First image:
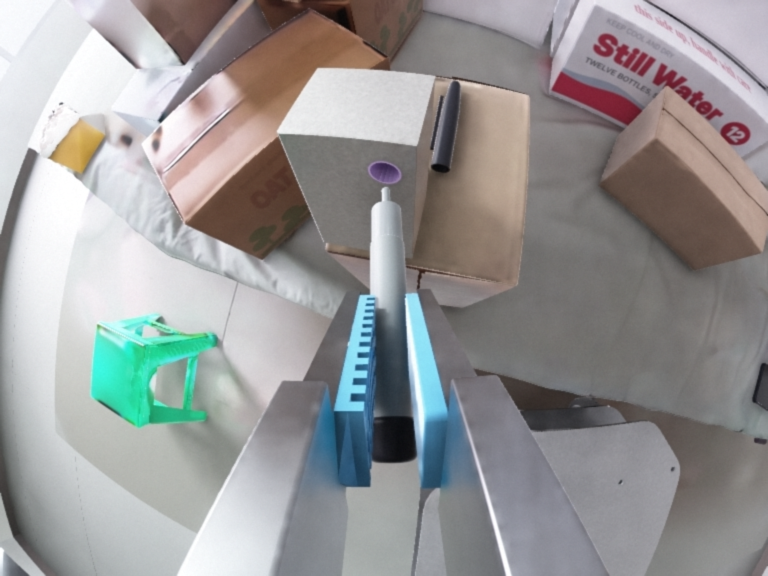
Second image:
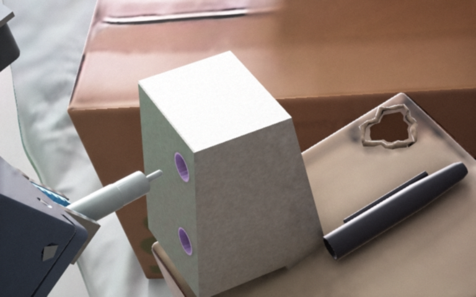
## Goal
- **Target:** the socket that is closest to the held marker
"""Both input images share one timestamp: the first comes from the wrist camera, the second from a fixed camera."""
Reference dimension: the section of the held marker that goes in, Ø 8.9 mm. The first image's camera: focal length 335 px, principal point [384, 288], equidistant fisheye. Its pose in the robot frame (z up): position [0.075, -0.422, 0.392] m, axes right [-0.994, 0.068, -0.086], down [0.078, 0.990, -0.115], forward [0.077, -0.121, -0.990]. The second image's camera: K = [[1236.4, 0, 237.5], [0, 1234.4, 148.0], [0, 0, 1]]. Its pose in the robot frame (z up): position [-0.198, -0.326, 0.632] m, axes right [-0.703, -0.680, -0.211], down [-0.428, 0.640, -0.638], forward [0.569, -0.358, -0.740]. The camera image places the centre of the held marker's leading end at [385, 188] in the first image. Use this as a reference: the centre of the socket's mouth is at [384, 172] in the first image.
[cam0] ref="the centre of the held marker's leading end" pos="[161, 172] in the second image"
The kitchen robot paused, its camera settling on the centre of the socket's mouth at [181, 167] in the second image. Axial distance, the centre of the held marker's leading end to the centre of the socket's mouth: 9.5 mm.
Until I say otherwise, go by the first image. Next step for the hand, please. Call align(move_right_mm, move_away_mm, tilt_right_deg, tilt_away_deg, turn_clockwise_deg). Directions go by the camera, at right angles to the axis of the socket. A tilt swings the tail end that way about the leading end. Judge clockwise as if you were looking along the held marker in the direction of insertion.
align(-1.9, 4.4, -13, 9, 0)
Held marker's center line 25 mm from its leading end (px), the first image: [387, 253]
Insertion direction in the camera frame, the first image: [0.23, -0.91, 0.34]
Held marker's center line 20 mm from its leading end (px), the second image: [120, 193]
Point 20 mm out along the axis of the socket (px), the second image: [133, 184]
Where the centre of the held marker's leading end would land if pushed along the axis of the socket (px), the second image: [184, 163]
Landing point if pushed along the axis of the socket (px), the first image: [392, 166]
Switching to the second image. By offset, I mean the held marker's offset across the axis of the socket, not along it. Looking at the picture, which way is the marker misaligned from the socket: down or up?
Up
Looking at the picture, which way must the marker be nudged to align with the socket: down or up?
Down
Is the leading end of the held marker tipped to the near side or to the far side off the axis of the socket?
Far side
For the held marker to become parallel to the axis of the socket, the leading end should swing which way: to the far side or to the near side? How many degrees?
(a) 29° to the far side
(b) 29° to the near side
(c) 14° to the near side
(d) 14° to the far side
c
